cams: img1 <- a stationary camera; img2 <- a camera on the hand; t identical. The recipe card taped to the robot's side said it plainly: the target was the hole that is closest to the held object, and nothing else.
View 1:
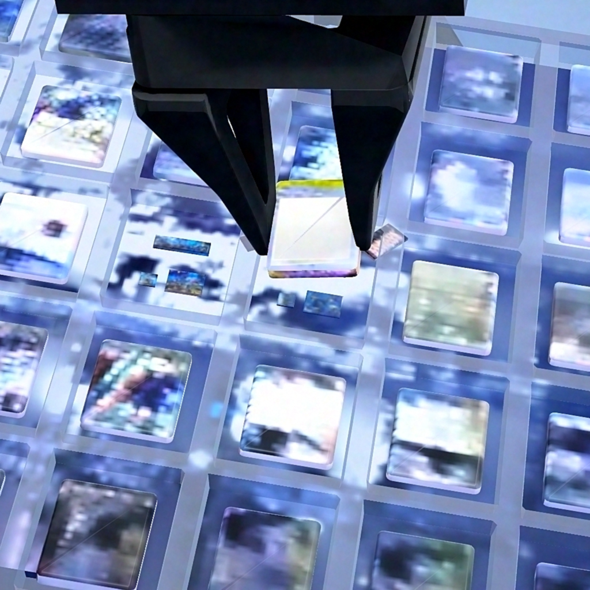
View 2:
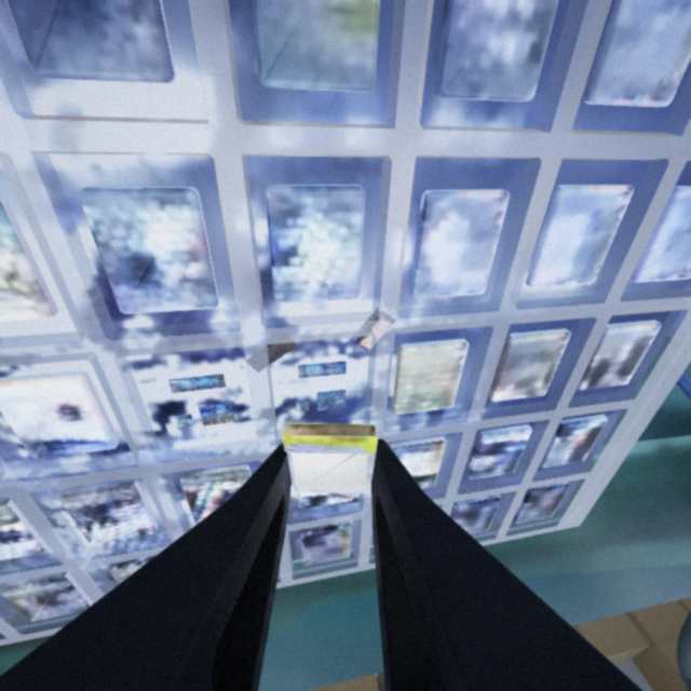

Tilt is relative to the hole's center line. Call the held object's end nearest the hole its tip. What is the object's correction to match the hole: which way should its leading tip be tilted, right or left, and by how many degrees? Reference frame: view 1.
Left, 13 degrees

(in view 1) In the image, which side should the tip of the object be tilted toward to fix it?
Left

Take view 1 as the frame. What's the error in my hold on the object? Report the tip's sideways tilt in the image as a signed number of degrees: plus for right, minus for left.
13°

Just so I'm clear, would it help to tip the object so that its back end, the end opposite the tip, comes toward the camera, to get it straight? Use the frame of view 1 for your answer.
No

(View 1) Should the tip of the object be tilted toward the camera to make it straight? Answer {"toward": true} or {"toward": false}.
{"toward": true}

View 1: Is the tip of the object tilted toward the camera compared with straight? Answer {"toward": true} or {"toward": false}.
{"toward": false}

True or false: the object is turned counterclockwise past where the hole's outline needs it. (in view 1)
True

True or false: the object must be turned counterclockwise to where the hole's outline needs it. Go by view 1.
False

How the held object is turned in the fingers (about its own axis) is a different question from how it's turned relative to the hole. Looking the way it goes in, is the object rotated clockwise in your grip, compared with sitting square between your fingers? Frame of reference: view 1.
No

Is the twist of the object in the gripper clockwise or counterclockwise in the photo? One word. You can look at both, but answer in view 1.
counterclockwise

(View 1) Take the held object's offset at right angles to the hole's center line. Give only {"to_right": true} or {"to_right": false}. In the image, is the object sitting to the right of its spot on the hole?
{"to_right": false}

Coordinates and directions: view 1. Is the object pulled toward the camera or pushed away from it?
pulled

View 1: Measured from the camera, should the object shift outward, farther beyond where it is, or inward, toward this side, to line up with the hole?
Outward

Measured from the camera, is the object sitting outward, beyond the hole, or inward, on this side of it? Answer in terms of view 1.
Inward
